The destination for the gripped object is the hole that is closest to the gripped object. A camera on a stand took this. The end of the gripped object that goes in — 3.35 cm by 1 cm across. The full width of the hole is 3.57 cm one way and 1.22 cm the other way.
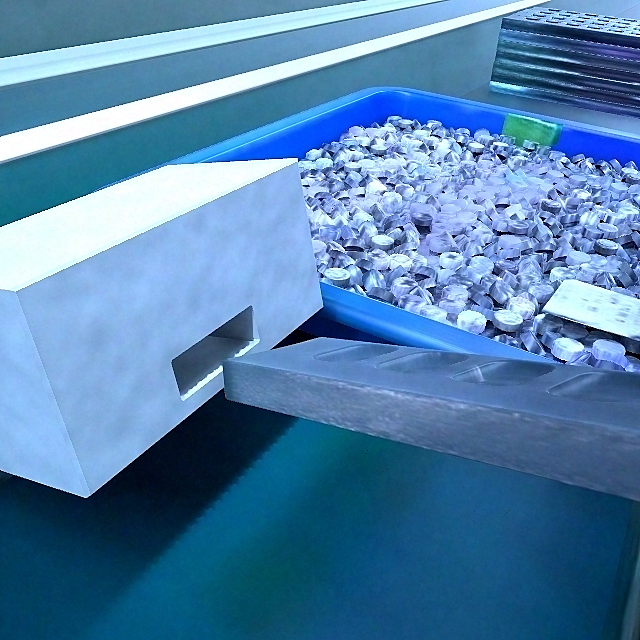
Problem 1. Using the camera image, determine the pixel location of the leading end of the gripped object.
(275, 366)
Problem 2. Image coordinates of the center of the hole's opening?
(219, 350)
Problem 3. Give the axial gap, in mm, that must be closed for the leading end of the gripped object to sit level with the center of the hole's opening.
21 mm
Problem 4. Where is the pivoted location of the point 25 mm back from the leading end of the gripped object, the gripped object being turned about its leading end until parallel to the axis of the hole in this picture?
(360, 378)
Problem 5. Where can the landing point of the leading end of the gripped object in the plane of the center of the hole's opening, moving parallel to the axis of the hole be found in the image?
(213, 357)
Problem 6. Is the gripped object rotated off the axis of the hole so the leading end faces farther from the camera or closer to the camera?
Farther
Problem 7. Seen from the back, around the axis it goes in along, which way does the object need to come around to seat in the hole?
Counterclockwise
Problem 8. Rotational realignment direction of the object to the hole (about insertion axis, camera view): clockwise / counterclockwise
counterclockwise
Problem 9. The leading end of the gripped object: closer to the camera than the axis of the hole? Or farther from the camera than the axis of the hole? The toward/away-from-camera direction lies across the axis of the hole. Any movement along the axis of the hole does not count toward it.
Closer
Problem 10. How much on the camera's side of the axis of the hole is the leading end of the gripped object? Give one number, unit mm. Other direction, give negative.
+2
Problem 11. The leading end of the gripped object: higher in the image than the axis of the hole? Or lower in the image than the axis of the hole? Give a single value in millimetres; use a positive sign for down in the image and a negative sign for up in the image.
+2
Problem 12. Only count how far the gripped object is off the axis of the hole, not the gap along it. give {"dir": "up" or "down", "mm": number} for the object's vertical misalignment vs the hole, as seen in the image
{"dir": "down", "mm": 2}
